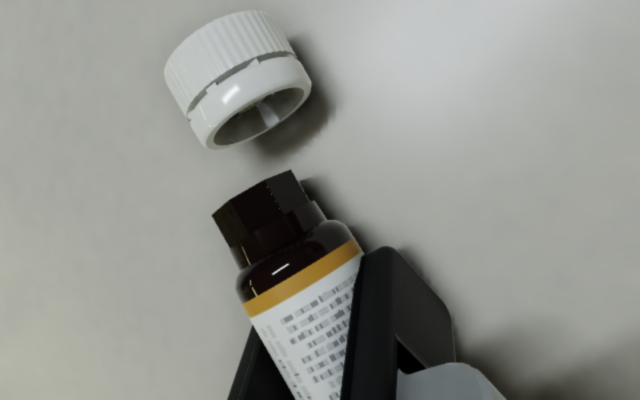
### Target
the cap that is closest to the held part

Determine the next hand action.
Move the held part 7.9 mm right and 5.6 mm closer to the camera. Then guide it straight in.
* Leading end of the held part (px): [253, 193]
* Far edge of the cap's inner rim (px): [264, 130]
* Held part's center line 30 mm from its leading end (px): [335, 332]
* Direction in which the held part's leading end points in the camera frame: [-0.51, -0.86, 0.07]
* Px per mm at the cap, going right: 5.6
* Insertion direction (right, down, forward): [-0.51, -0.86, 0.08]
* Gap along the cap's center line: 10.5 mm
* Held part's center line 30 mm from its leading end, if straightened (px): [334, 333]
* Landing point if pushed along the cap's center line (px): [226, 145]
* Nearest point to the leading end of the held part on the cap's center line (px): [288, 167]
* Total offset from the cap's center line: 9.7 mm
